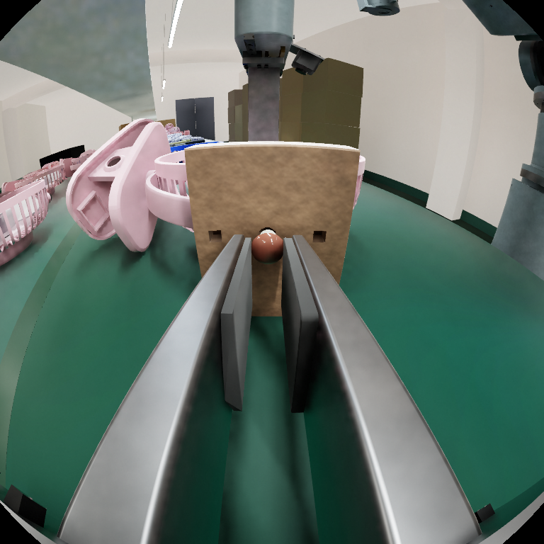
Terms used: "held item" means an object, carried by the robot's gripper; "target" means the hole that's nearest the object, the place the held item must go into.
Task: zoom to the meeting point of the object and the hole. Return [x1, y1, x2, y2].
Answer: [180, 170, 280, 270]
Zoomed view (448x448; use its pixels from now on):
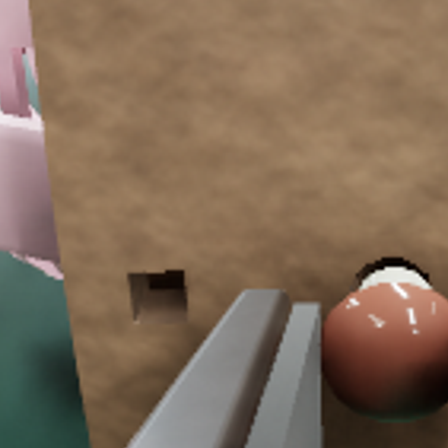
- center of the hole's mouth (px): (392, 296)
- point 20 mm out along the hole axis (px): (389, 411)
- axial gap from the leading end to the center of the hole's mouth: 4.3 mm
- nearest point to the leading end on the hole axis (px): (391, 317)
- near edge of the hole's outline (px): (392, 257)
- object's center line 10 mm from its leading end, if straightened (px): (394, 357)
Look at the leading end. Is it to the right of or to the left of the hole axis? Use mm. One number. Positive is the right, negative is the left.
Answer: 0.3
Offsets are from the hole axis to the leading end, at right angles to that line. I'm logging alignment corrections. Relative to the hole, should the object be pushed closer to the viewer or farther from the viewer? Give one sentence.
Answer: It should be pushed farther from the viewer.
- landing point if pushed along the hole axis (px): (395, 281)
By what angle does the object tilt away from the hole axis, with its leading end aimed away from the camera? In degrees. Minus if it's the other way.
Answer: 0
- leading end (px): (395, 302)
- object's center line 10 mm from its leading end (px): (394, 357)
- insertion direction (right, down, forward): [-0.01, -0.57, 0.82]
